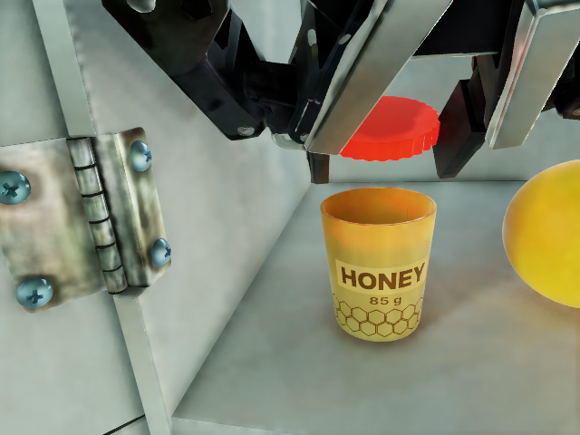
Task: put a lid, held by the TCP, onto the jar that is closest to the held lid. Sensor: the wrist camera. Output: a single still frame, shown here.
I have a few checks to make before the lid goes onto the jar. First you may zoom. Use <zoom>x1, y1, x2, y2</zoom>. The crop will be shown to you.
<zoom>230, 60, 460, 290</zoom>
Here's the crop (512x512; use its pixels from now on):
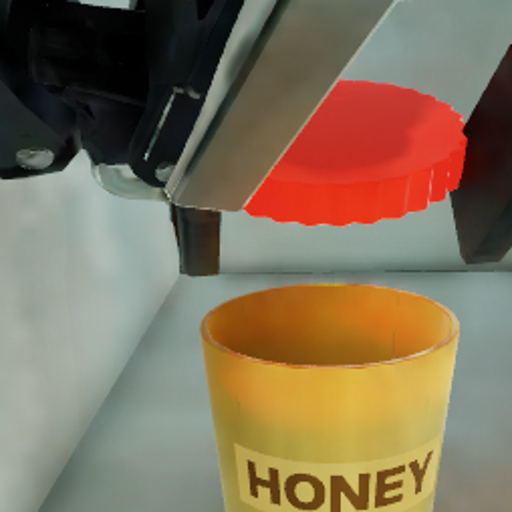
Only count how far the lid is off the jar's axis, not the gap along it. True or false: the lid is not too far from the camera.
False
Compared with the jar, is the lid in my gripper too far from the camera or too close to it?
It's too far from the camera.
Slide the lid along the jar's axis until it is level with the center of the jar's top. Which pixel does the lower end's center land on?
[326, 282]
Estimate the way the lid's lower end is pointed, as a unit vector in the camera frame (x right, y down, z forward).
[0.08, 0.80, 0.59]
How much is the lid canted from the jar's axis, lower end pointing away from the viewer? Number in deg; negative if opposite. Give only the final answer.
15
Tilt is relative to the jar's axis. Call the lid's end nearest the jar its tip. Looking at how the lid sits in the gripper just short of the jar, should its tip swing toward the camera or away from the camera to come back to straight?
Its tip should swing 15° toward the camera.
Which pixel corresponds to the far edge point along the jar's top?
[325, 282]
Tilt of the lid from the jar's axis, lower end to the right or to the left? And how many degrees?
Left, 2 degrees
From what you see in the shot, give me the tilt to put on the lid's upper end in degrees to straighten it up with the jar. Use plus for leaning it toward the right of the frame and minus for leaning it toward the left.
-2°
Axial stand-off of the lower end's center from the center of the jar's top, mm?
23.7 mm
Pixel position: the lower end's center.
[326, 164]
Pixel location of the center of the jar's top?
[325, 320]
